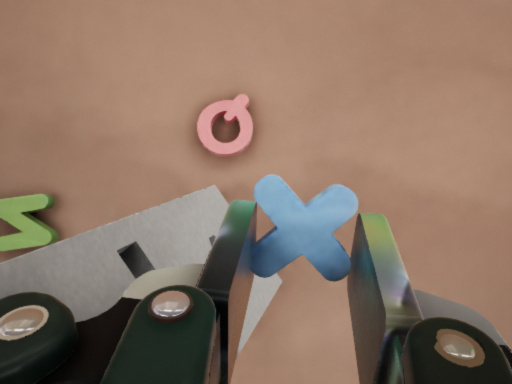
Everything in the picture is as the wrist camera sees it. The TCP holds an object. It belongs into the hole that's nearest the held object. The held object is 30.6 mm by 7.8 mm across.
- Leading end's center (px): (253, 267)
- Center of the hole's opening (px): (156, 289)
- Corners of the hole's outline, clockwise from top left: (116, 250), (136, 241), (194, 326), (179, 343)
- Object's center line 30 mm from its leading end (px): (345, 188)
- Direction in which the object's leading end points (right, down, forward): [-0.74, 0.66, 0.13]

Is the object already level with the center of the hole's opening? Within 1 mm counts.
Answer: No
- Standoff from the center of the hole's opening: 34 mm
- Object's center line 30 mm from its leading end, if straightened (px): (355, 202)
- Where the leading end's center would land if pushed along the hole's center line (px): (161, 325)

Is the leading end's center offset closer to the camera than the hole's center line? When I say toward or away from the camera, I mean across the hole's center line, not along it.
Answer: Yes

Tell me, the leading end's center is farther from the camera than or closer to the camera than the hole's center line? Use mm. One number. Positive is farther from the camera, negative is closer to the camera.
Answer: -6

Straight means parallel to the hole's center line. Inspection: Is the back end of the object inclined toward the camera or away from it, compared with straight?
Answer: The back end is inclined 11° away from the camera.

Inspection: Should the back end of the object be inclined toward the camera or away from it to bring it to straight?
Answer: The back end should be inclined 11° toward the camera.

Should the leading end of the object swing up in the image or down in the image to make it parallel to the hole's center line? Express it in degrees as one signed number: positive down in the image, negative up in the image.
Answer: -7

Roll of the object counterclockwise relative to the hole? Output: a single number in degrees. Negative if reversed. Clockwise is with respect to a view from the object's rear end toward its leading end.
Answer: 4

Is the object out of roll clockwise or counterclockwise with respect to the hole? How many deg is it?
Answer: Counterclockwise, 4 degrees
